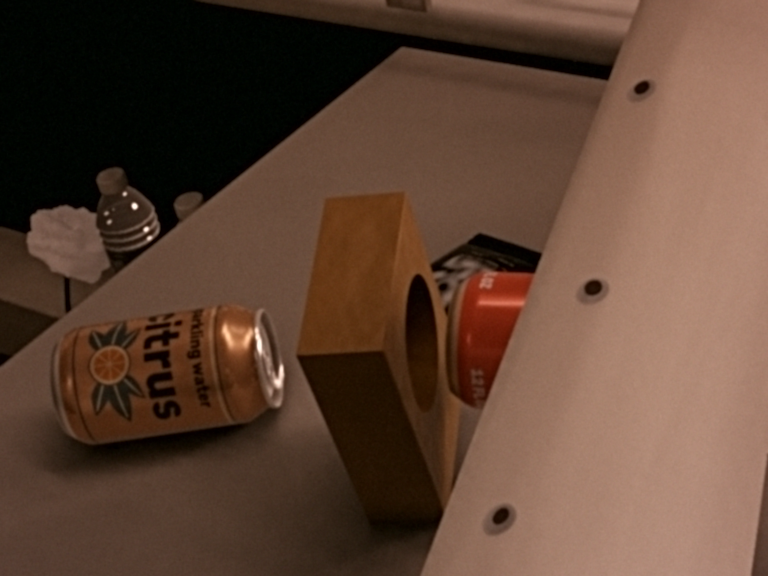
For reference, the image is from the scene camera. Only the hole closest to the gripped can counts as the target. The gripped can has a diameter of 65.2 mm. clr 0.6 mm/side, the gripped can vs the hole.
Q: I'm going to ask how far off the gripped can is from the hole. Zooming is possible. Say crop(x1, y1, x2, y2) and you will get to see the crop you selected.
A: crop(270, 200, 560, 490)
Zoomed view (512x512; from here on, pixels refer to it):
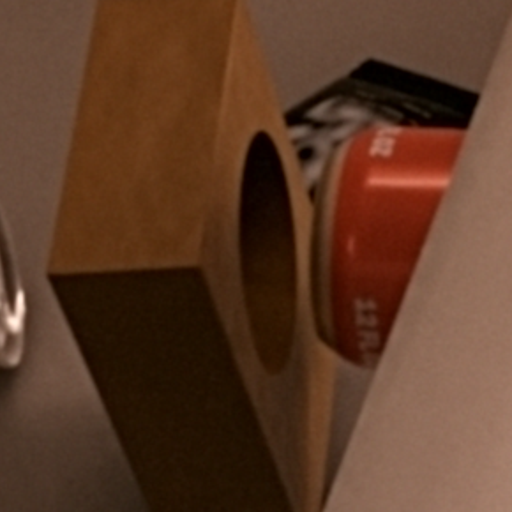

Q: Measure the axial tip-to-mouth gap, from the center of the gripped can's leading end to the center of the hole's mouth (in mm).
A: 16 mm

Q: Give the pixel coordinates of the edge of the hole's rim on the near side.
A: (239, 255)

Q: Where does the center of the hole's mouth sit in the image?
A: (269, 253)

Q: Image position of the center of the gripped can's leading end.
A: (328, 245)

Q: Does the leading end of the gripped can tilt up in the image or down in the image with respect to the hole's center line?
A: Up

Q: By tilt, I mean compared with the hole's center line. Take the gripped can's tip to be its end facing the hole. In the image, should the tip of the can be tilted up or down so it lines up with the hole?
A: down

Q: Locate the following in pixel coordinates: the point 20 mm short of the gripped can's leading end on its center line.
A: (401, 249)

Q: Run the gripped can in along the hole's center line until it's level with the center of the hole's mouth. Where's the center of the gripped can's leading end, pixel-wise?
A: (269, 248)

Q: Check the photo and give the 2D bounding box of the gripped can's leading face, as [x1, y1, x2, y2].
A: [306, 145, 348, 344]

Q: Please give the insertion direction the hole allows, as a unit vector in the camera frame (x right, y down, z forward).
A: [-0.97, 0.06, 0.25]

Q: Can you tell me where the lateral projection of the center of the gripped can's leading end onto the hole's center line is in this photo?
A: (328, 250)

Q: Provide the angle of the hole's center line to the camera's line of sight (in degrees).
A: 77°

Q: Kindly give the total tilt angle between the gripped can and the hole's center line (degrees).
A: 6°
